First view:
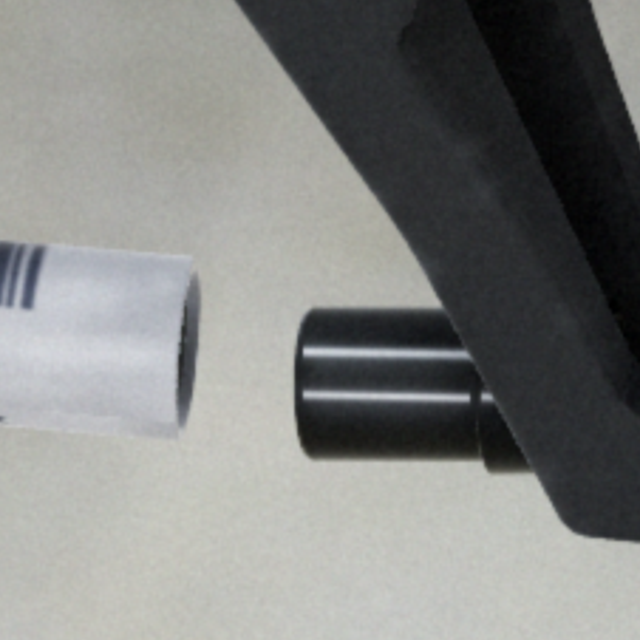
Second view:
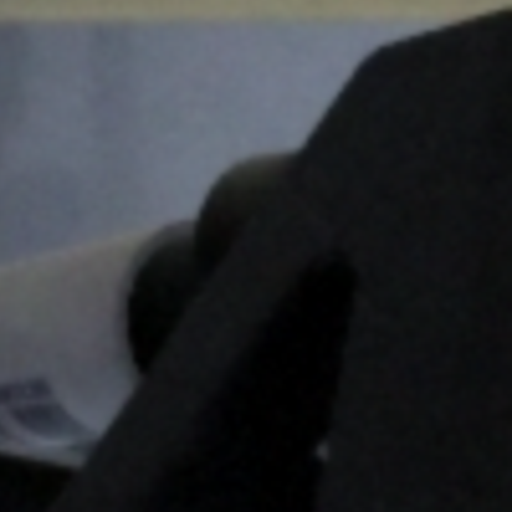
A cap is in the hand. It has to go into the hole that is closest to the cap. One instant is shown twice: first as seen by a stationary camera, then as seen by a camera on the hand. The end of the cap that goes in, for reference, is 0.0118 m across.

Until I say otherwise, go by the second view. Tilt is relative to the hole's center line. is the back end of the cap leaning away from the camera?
no
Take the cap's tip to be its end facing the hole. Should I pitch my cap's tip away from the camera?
No.
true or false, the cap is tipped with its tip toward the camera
false
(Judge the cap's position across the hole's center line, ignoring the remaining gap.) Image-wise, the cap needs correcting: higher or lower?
Lower
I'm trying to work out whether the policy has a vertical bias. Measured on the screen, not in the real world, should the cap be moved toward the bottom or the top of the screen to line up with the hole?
Bottom
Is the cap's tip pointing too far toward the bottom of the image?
No
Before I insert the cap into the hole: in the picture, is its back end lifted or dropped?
Dropped
